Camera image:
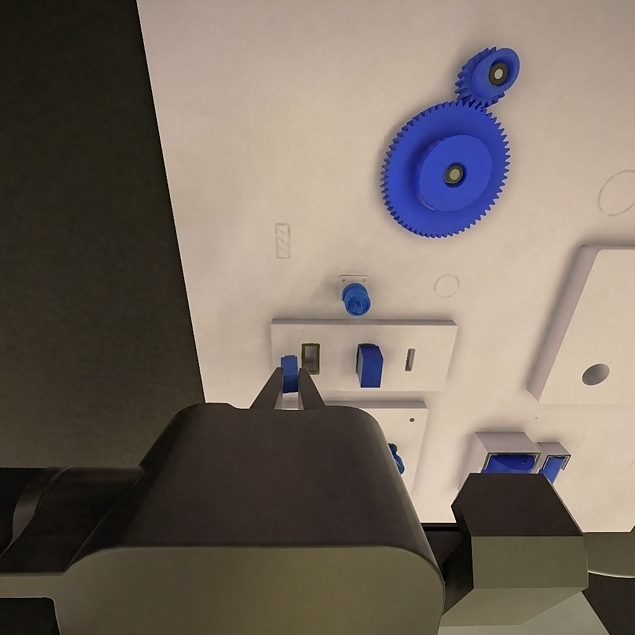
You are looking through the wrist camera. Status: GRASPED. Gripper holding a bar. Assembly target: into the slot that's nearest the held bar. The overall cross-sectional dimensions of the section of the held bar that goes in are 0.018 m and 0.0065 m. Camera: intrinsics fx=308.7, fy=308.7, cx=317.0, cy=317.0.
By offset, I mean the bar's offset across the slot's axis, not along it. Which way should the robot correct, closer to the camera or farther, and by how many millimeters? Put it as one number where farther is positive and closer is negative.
-2 mm
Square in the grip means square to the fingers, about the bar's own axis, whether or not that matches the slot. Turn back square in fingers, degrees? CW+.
+8.0°
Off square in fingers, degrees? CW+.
-8.0°
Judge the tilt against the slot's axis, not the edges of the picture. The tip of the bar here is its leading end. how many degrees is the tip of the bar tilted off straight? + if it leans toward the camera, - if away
-17.4°
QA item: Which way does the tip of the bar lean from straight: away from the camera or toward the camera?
The tip leans 17.4° away from the camera.
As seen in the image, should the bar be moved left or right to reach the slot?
Right
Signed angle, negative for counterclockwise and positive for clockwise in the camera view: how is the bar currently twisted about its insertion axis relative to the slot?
-5.5°
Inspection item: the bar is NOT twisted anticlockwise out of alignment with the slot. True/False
False
